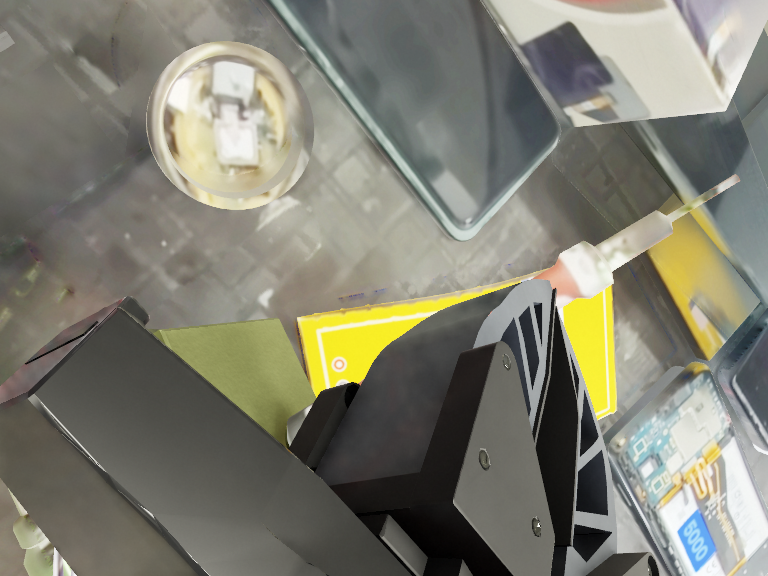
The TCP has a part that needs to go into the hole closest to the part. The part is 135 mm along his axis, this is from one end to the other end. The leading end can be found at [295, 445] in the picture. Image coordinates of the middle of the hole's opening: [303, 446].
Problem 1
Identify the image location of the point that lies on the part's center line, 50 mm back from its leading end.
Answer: [447, 354]

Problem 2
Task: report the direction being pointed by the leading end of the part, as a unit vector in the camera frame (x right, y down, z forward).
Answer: [-0.84, 0.53, 0.14]

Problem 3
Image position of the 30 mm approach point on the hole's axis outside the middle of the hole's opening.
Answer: [386, 403]

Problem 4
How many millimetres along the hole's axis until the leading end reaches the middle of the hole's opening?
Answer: 2.1 mm

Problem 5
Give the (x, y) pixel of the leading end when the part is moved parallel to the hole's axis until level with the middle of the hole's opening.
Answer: [289, 448]

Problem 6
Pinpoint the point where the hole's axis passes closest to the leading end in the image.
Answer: [308, 443]

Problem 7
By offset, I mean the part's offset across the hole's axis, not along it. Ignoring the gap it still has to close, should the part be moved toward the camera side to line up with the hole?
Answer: No

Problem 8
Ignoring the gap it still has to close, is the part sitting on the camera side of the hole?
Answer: Yes

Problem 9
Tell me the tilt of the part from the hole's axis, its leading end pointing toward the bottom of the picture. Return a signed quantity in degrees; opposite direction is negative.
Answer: 3

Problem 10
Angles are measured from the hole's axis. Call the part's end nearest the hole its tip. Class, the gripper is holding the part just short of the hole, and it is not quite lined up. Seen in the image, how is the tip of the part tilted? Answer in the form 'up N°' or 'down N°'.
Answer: down 3°

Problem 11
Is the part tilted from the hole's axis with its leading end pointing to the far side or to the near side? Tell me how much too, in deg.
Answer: near side, 11°
